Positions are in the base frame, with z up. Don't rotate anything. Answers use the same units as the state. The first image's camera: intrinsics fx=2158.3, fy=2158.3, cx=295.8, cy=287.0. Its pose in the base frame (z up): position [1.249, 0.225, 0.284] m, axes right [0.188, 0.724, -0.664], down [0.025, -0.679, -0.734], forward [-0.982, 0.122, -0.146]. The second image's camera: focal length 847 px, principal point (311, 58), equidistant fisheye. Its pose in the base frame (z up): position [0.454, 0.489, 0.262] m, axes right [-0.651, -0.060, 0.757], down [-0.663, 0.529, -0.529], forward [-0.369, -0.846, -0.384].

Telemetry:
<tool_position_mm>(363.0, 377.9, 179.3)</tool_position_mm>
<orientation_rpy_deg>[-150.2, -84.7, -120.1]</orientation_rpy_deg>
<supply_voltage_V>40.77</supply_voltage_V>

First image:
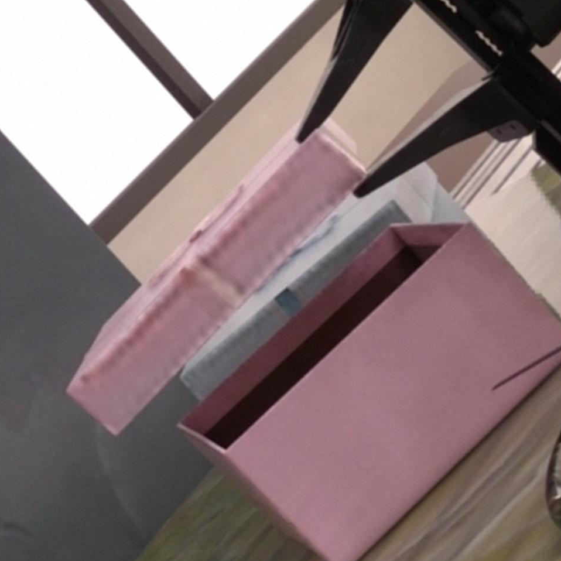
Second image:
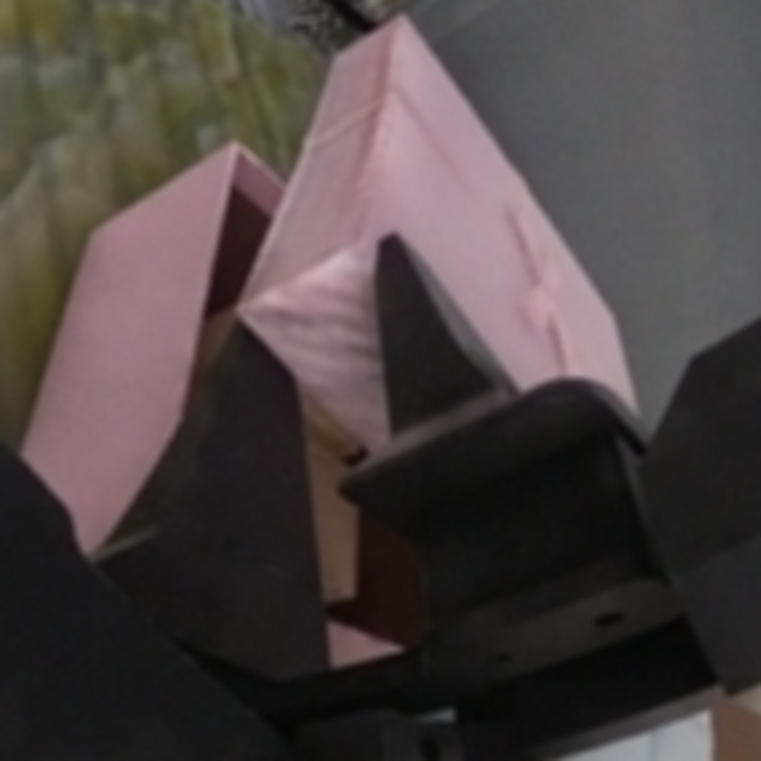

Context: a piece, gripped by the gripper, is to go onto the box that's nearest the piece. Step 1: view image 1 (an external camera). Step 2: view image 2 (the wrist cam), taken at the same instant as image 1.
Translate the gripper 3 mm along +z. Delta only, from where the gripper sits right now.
(0.0, 0.0, 3.0)
